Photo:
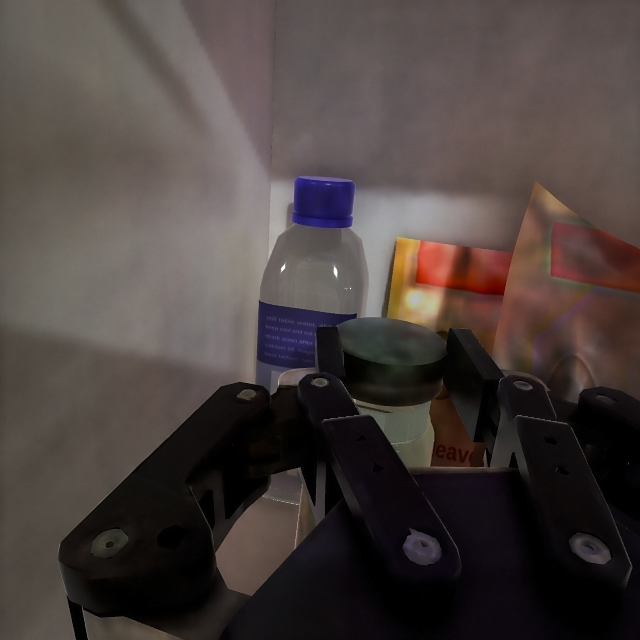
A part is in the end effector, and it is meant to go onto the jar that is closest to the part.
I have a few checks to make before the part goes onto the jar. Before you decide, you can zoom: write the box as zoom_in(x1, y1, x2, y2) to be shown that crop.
zoom_in(300, 290, 470, 460)
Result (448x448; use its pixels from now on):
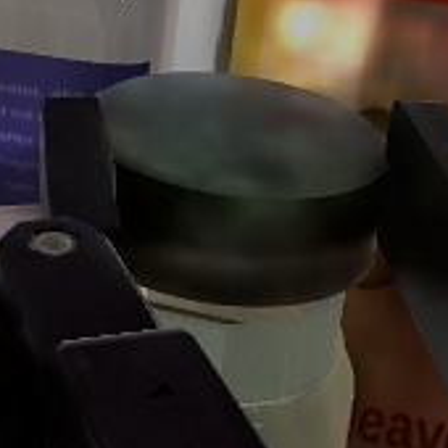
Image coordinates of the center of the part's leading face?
[218, 227]
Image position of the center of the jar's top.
[214, 258]
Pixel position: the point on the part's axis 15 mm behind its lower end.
[231, 131]
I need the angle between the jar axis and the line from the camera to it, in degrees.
62°
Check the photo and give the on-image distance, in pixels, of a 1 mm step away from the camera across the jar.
3.2
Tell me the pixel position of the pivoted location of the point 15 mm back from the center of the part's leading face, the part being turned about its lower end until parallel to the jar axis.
[230, 131]
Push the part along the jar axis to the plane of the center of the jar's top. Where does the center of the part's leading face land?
[213, 264]
